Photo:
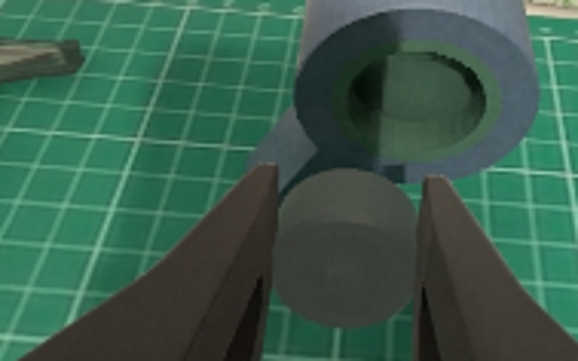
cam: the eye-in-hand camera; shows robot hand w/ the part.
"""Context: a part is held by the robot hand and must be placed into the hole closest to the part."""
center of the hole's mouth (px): (416, 104)
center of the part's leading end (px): (348, 223)
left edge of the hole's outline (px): (346, 102)
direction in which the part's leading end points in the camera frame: [0.01, -0.44, 0.90]
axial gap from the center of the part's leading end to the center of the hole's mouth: 0.024 m
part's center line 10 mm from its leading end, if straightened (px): (344, 281)

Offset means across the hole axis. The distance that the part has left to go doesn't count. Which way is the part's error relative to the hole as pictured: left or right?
Left

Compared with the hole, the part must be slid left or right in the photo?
Right

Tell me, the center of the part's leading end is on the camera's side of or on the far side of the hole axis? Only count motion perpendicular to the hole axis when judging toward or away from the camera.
far side

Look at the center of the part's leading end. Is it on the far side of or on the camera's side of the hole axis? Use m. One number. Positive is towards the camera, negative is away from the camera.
-0.002

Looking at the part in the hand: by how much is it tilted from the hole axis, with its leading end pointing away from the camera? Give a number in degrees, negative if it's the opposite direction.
11.4

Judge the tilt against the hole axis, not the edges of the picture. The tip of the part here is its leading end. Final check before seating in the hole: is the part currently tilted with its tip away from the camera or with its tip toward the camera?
It is tilted with its tip 11.4° away from the camera.
